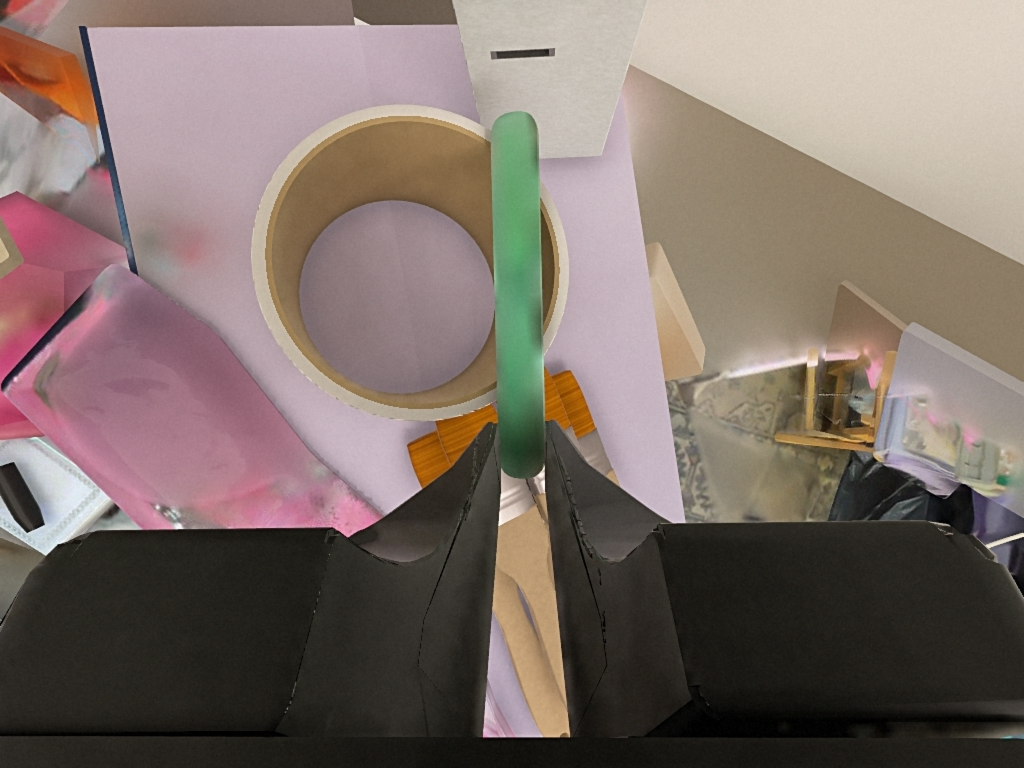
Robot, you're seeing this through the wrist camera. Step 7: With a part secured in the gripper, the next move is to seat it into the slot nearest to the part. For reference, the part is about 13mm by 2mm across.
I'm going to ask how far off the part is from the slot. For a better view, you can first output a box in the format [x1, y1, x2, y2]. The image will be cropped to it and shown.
[370, 0, 690, 320]
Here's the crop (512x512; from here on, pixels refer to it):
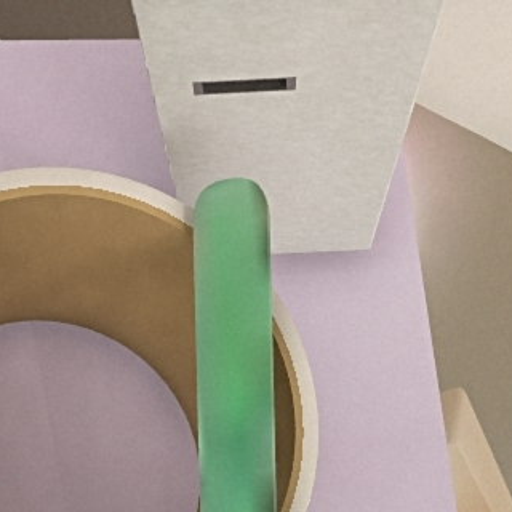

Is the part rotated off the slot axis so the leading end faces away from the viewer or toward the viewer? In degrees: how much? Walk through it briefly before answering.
If it were straight, the part would be seen about 66° from end-on
It's seen about 66° from end-on
Its back end leans 66 - 66 = 0°
Answer: 0°

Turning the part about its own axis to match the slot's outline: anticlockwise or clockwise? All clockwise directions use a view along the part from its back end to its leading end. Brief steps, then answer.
Across its leading end, its midline runs from (203, 185) to (258, 176)
Matched to the slot, that would run from (201, 182) to (258, 179)
So it's rolled about 14° anticlockwise
Answer: clockwise

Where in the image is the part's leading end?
(230, 181)

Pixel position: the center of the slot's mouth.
(244, 86)

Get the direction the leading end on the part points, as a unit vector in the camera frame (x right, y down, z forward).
[-0.02, -1.00, -0.03]

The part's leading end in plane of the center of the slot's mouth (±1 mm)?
no

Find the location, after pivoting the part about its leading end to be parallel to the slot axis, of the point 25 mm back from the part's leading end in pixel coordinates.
(234, 329)

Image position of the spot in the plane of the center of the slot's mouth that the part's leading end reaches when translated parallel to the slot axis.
(227, 85)

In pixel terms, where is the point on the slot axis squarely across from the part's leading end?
(247, 181)
